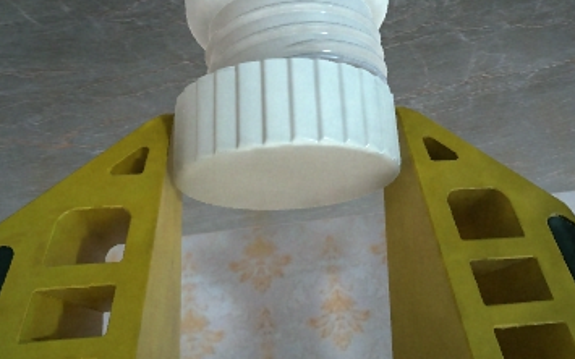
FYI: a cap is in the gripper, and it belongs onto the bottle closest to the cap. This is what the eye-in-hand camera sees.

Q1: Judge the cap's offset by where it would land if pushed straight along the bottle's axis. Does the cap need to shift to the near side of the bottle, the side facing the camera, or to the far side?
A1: far
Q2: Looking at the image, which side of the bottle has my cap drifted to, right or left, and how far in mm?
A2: Left, 3 mm
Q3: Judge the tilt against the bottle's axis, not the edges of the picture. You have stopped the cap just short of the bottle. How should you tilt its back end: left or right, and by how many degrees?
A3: Right, 4°
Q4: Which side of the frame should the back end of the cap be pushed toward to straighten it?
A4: Right
